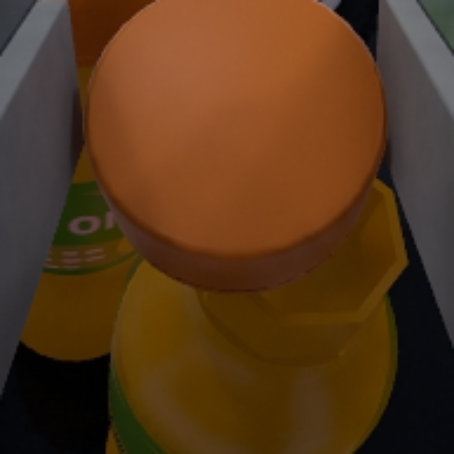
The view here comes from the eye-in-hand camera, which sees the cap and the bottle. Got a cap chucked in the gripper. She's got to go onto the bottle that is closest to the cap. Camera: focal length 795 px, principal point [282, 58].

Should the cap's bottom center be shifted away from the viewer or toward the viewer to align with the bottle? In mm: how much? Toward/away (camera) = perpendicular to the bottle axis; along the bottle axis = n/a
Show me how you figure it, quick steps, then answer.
Bottom at [238, 161], bottle at [309, 227]
Gap along the axis ≈ 7.7 mm
Pushed straight on, it lands at [230, 190]
Its miss has a component of 4.9 px away from the viewer
Scale that way ≈ 6.86 px/mm
Offset = 4.9 / 6.86 = 0.7 mm
Final answer: Toward, 0.7 mm

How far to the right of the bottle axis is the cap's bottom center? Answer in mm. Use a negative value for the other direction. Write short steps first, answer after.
Bottom at [238, 161], bottle at [309, 227]
Gap along the axis ≈ 7.7 mm
Pushed straight on, it lands at [230, 190]
Its miss has a component of 87.2 px to the left
Scale that way ≈ 7.67 px/mm
Offset = 87.2 / 7.67 = 11.4 mm
Final answer: -11.4

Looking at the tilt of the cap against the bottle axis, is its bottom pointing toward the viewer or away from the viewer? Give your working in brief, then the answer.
If it were straight, the cap would be seen about 31° from end-on
It's seen about 19° from end-on
Its upper end leans 31 - 19 = 12° toward the viewer, so its bottom points away from the viewer
Final answer: Away

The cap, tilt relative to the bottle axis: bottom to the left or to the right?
Right
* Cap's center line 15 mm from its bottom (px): [237, 114]
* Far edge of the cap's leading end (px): [282, 51]
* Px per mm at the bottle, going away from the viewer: 6.9
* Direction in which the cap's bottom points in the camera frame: [-0.04, 0.45, 0.89]
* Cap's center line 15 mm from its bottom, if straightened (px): [258, 92]
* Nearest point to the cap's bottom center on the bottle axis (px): [322, 200]
